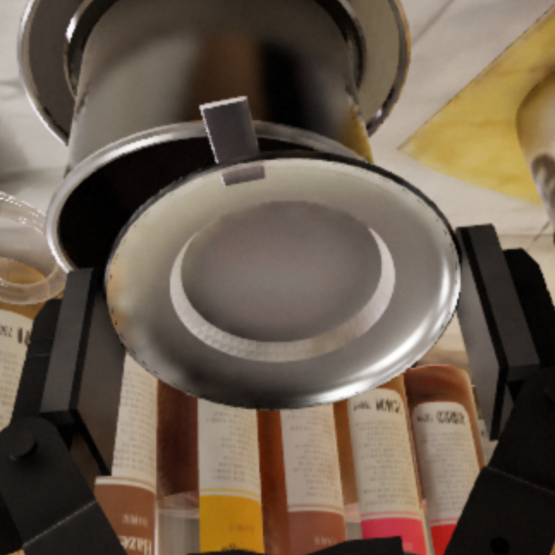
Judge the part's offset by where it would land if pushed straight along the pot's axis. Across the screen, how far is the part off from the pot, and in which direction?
12 mm to the right
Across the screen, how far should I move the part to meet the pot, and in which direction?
12 mm to the left
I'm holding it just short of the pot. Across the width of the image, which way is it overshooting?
To the right.
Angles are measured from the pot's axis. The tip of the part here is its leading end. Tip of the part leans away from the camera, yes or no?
Yes
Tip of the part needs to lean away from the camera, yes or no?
No
